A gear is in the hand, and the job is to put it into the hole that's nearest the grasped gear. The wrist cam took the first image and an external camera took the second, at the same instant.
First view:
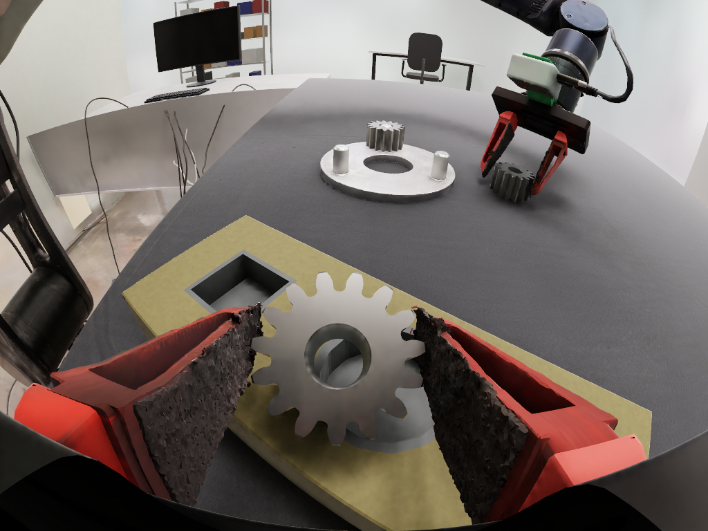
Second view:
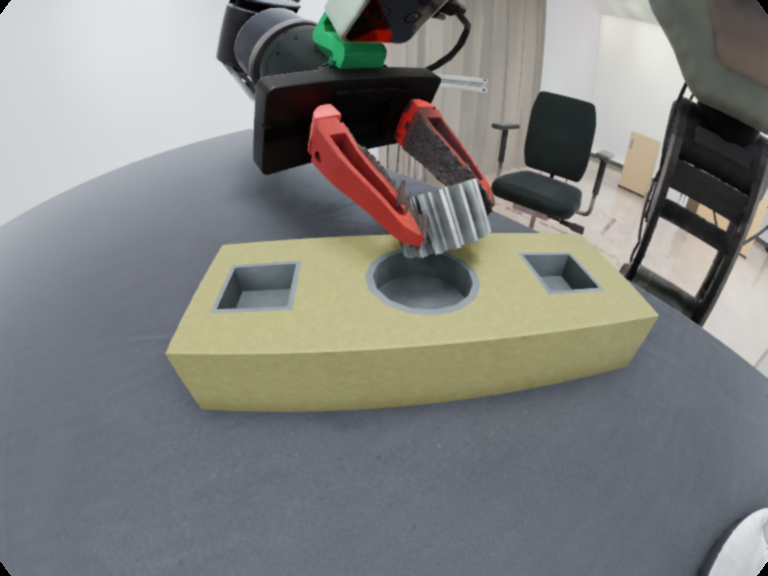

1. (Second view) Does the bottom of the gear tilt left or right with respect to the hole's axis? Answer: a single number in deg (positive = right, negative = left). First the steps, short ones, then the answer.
Bottom at (447, 243)
20 mm back along its center line: (434, 202)
If it were straight, that would be at (452, 203)
The difference has a component of 17.6 px left
At about 2.24 px/mm, that's 17.6 / 2.24 = 7.9 mm
Its upper end leans asin(7.9 / 20) = 23° that way, so its bottom points right
Answer: 23

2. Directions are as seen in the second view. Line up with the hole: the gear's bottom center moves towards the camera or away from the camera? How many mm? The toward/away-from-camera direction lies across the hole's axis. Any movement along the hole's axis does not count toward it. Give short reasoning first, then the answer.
The second view: bottom at (447, 243), hole at (423, 276)
The first view: bottom at (338, 362), hole at (387, 379)
Let g be the gap along the axis, d the offset away from the second view's camera, and s the offset to the right in the second view
s ≈ 9.4 mm
In the second view it looks 16.5 mm out along the axis: 0.82 g + 0.57 d - 0.02 s = 16.5
In the first view it looks 1.8 mm out along the axis: 0.52 g - 0.68 d + 0.52 s = 1.8
Solving: g = 11.2 mm, d = 13.1 mm
Answer: 13.1 mm towards

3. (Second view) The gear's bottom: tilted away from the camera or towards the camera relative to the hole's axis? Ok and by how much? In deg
19 degrees towards

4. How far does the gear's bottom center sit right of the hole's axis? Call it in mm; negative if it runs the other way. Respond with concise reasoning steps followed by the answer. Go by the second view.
Bottom at (447, 243), hole at (423, 276)
Gap along the axis ≈ 11.2 mm
Pushed straight in, it lands at (444, 263)
Its miss has a component of 20.0 px right
Scale that way ≈ 2.14 px/mm
Offset = 20.0 / 2.14 = 9.3 mm
Answer: 9.3
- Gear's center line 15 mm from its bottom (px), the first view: (338, 359)
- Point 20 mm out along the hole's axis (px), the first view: (394, 344)
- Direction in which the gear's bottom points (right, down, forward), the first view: [-0.04, 0.35, 0.94]
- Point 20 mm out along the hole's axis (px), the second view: (426, 237)
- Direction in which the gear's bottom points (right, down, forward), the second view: [0.32, 0.92, 0.24]
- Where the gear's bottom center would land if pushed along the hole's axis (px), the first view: (338, 381)
